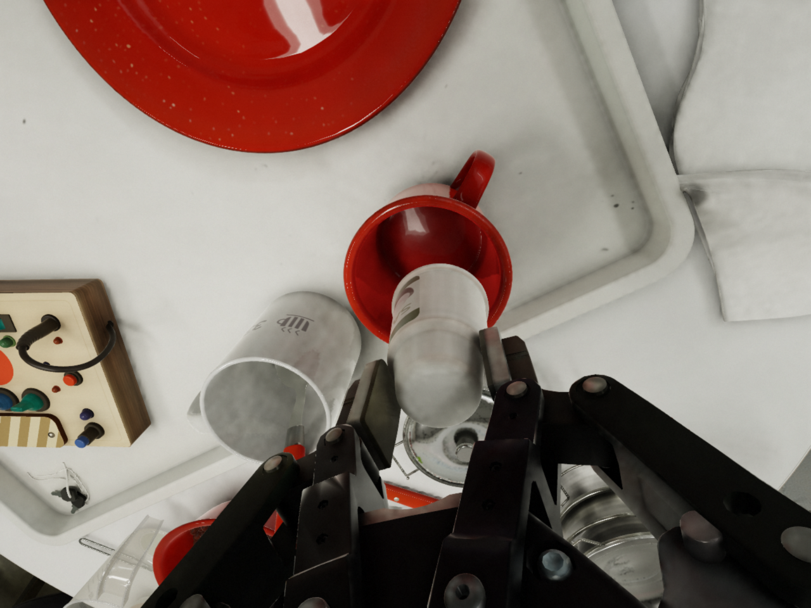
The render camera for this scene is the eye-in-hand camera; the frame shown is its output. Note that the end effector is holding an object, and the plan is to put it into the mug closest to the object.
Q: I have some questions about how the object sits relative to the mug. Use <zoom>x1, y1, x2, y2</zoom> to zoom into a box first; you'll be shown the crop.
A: <zoom>220, 170, 600, 550</zoom>
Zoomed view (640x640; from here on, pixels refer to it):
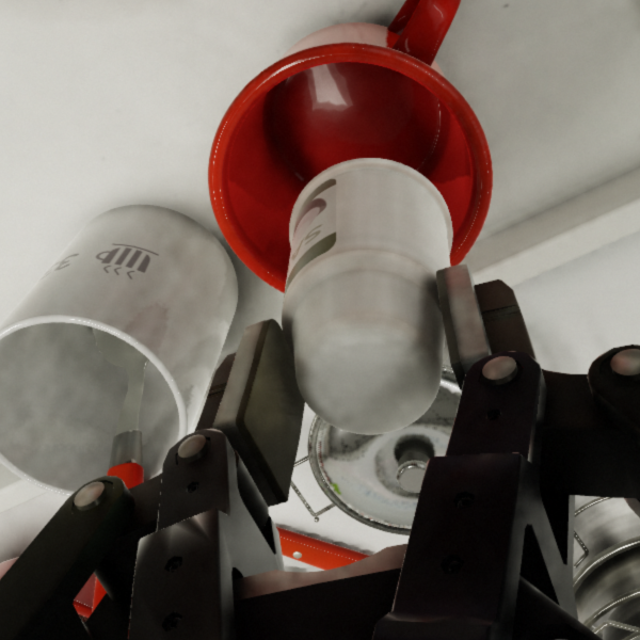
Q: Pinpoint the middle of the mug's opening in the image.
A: (347, 189)
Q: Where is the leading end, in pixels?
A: (370, 232)
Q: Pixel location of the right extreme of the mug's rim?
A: (477, 200)
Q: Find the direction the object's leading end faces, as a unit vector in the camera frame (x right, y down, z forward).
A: [0.08, -0.43, 0.90]
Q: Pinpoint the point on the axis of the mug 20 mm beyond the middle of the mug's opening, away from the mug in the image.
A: (344, 213)
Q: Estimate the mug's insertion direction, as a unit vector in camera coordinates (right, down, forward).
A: [0.09, -0.40, 0.91]
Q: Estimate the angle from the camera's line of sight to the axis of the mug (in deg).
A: 21°
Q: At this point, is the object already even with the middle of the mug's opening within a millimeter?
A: no
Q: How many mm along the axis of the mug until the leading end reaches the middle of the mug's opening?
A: 32 mm
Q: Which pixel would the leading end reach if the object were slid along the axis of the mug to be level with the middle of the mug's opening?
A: (372, 191)
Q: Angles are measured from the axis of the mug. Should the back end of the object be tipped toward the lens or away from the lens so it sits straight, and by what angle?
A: Toward the lens, 2°
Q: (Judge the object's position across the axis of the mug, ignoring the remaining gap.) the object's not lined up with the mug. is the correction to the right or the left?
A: to the left
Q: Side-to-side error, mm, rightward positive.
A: 8 mm
